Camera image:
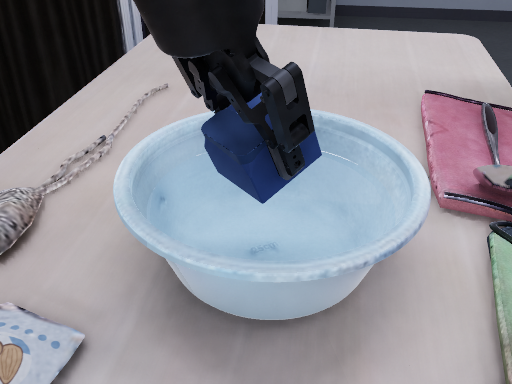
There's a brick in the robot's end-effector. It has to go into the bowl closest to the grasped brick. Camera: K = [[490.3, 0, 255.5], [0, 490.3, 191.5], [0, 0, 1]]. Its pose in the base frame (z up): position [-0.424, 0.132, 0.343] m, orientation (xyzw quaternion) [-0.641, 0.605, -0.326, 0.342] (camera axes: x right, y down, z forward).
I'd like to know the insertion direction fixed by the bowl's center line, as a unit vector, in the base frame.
[0.00, 0.00, -1.00]
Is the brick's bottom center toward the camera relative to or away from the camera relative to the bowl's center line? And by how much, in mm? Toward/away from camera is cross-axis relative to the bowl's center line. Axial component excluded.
1.2 mm away
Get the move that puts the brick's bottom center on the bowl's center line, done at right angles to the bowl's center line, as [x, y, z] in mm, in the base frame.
[-1.2, -2.5, 0.0]
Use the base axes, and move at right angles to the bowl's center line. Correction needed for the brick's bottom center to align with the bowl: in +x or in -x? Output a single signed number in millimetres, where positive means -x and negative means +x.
1.2
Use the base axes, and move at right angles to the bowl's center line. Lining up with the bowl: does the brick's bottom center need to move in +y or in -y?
-y
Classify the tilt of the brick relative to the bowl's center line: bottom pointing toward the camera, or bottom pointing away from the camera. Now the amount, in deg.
15.0° away
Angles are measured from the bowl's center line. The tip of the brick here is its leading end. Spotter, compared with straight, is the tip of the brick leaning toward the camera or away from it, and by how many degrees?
Away from the camera, 15.0°
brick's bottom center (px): (268, 163)
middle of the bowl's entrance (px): (270, 181)
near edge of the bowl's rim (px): (269, 273)
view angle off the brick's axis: 47.3°
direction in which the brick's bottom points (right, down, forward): [0.30, 0.64, 0.71]
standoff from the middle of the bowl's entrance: 16.3 mm
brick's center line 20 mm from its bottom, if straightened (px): (268, 142)
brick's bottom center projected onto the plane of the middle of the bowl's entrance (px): (268, 180)
